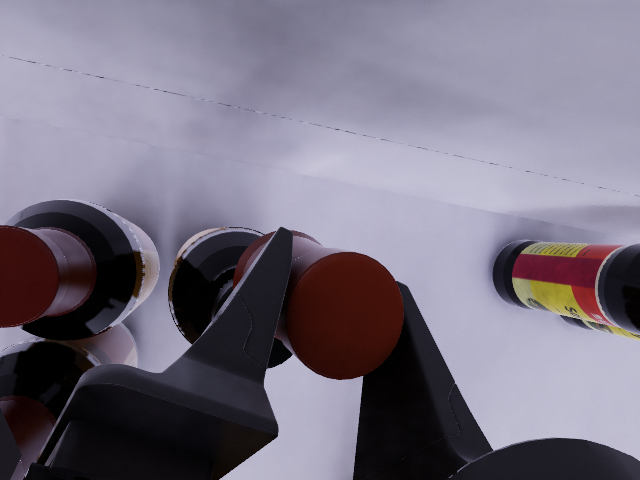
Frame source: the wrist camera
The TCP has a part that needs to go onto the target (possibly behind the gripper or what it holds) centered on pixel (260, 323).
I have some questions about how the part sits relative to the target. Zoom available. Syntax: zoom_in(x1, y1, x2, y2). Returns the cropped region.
zoom_in(140, 170, 440, 470)
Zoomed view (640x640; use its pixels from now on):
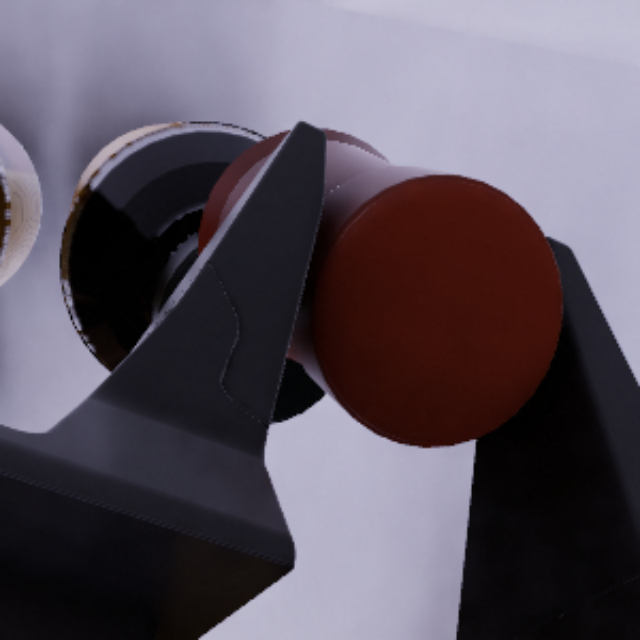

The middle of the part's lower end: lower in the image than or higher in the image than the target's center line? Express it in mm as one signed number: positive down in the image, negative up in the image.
-13.9

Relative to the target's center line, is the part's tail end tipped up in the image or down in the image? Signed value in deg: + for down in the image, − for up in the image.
2.5

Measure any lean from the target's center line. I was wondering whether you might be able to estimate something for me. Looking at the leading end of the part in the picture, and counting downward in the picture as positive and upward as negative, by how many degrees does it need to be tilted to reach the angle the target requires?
+2.5°

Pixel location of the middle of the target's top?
(257, 327)

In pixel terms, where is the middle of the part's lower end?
(313, 244)

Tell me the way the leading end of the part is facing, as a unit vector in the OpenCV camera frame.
[-0.34, -0.05, 0.94]

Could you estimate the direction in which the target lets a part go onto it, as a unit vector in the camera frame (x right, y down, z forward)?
[-0.26, 0.00, 0.97]

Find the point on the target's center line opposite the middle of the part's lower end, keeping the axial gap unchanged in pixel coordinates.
(260, 330)

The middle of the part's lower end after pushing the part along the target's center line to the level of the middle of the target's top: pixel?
(308, 242)
